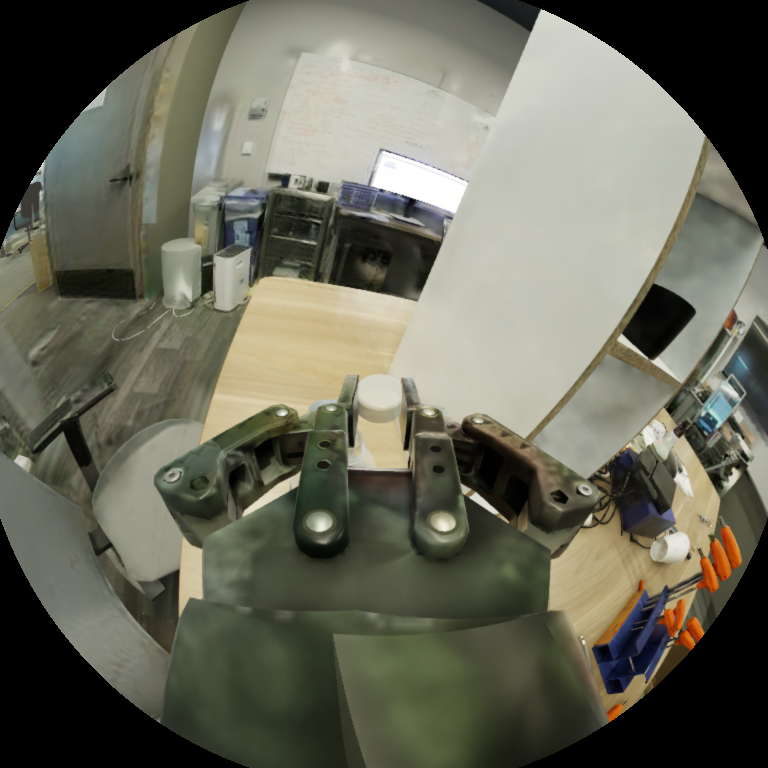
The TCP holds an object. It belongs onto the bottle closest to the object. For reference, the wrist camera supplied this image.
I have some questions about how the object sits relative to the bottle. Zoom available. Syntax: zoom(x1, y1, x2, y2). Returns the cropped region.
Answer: zoom(320, 380, 430, 490)
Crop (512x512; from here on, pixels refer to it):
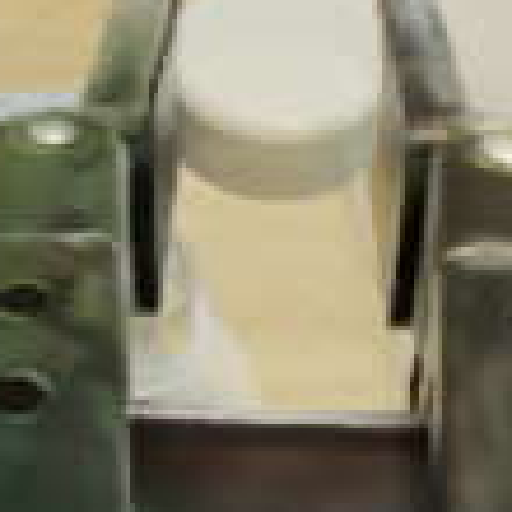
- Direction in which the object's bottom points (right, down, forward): [-0.05, 0.71, 0.70]
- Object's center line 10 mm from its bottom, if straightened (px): (302, 53)
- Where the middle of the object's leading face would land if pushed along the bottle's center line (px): (198, 291)
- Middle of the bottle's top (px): (130, 258)

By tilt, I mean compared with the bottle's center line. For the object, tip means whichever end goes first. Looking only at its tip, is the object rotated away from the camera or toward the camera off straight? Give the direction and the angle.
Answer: Away from the camera, 6.4°
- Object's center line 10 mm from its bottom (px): (279, 53)
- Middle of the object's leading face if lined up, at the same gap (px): (196, 76)

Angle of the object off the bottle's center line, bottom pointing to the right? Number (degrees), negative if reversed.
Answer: 13.8
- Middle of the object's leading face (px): (276, 114)
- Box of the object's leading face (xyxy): [164, 35, 386, 202]
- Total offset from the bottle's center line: 10 mm
